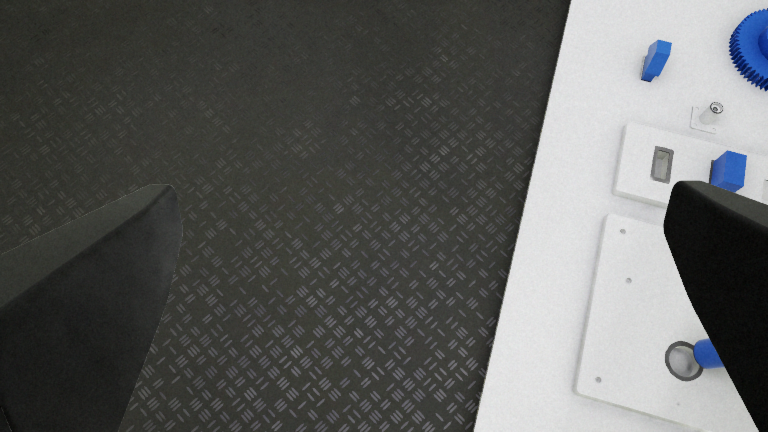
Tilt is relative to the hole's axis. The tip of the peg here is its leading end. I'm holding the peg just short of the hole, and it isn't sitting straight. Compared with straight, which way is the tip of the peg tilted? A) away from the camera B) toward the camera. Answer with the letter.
B
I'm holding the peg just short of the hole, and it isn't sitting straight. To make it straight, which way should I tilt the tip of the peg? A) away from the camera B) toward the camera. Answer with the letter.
A
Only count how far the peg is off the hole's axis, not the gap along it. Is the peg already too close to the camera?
No
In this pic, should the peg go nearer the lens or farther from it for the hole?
Nearer
